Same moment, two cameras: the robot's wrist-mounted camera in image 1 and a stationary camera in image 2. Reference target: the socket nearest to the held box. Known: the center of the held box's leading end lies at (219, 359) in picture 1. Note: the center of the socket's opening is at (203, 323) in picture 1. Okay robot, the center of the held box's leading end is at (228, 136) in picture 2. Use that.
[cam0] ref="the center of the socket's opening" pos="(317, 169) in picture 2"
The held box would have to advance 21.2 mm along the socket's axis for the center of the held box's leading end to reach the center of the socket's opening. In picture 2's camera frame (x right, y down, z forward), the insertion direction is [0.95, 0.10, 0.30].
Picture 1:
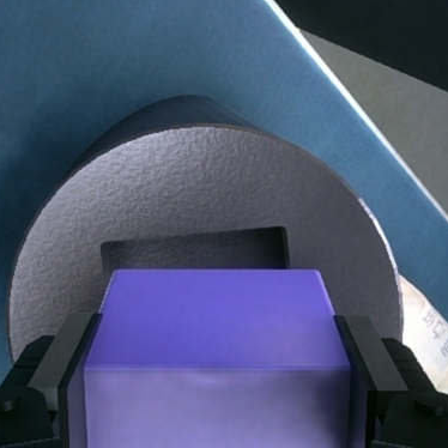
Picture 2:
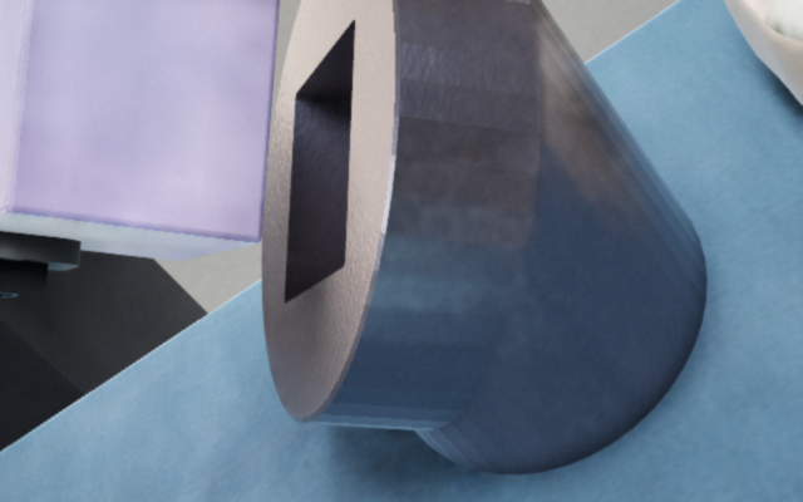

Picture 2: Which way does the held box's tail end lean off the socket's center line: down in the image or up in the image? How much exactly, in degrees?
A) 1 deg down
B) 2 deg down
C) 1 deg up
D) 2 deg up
D
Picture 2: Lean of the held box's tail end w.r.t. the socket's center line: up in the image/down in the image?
up
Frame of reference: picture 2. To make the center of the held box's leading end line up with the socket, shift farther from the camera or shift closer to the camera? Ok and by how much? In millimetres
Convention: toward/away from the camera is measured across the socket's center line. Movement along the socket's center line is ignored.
farther, 3 mm
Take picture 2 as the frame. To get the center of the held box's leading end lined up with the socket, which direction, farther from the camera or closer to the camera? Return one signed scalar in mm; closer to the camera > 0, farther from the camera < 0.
-3
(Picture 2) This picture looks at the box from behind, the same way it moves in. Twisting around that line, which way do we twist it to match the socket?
Counterclockwise.
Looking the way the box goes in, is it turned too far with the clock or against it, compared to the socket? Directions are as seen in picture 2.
With it
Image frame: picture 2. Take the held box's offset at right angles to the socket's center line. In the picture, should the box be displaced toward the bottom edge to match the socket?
Yes
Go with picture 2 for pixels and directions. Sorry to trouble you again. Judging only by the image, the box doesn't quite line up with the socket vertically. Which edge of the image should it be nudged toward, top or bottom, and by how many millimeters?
Bottom, 5 mm
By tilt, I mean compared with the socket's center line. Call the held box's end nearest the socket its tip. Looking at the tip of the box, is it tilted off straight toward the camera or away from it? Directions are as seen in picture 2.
Away
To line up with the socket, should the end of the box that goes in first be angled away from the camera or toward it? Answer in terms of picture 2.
toward
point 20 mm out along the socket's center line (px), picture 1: (202, 345)
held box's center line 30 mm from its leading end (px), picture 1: (219, 426)
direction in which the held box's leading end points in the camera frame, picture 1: [0.01, -0.28, 0.96]
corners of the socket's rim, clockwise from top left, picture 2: (355, 17), (344, 266), (284, 304), (295, 90)
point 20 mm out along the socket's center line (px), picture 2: (229, 159)
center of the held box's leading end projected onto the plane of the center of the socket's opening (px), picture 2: (323, 148)
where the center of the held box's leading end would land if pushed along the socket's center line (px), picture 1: (219, 336)
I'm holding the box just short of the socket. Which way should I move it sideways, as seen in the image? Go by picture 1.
Left.
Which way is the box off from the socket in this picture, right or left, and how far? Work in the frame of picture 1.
Right, 4 mm
